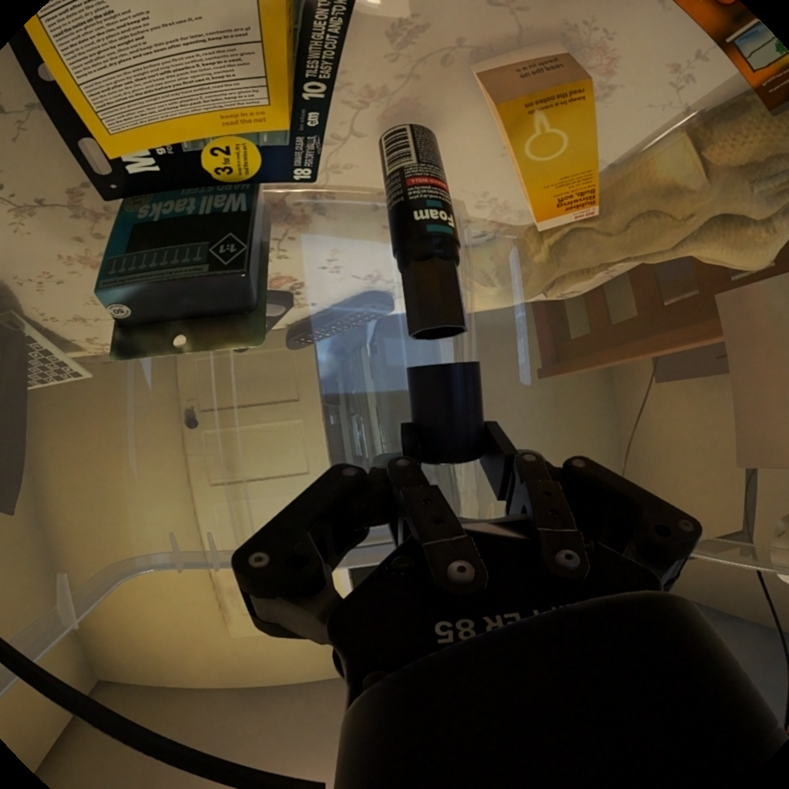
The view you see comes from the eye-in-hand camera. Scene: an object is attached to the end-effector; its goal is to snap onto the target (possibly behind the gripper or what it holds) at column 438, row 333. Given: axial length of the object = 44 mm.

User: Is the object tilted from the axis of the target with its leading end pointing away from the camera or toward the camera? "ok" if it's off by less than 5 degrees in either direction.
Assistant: Toward
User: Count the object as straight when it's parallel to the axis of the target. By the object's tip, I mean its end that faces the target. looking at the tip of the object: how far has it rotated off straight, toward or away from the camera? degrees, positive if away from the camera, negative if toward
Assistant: -6°
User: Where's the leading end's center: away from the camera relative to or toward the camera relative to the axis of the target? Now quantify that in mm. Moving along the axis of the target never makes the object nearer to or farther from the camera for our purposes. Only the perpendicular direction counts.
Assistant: Toward, 0.9 mm
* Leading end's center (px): [443, 364]
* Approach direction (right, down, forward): [-0.11, -0.99, 0.07]
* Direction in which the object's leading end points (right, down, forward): [-0.09, -1.00, -0.05]
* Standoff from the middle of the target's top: 15.2 mm
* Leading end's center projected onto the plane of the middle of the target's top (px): [438, 332]
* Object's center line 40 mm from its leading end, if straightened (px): [453, 450]
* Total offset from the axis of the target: 0.9 mm
